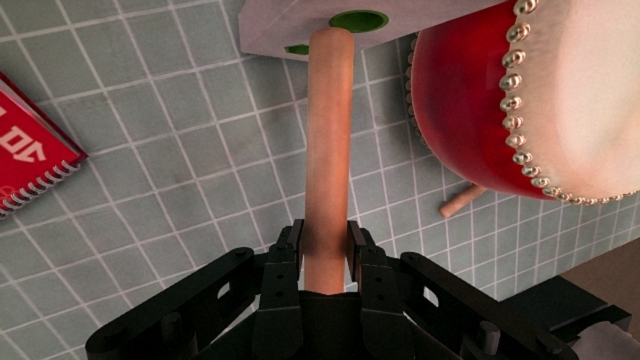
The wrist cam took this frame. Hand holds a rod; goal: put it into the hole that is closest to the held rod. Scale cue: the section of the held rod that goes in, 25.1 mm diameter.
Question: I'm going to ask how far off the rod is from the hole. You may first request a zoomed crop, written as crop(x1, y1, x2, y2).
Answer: crop(200, 10, 460, 270)
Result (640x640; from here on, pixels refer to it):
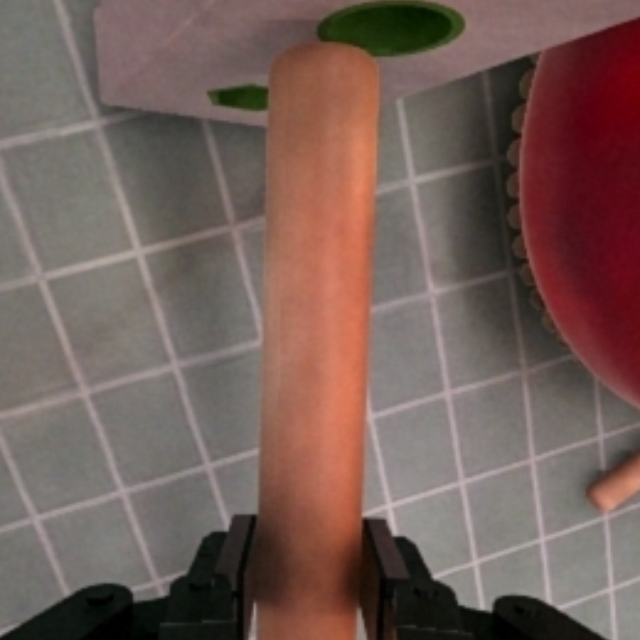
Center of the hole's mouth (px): (389, 31)
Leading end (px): (324, 60)
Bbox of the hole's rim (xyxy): [328, 5, 452, 52]
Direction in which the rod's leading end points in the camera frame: [0.02, -0.98, -0.21]
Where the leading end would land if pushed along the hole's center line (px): (324, 28)
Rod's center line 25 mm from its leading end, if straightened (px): (321, 181)
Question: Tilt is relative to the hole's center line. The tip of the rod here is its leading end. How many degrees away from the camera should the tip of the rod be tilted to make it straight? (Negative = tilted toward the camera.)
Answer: -4°
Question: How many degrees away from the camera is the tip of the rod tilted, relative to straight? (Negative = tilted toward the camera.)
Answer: 4°
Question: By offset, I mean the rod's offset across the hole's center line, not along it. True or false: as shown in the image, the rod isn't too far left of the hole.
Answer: False
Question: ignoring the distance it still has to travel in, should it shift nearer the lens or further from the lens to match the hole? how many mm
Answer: further from the lens, 2.5 mm
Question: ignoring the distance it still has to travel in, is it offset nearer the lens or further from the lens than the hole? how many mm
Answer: nearer the lens, 2.5 mm
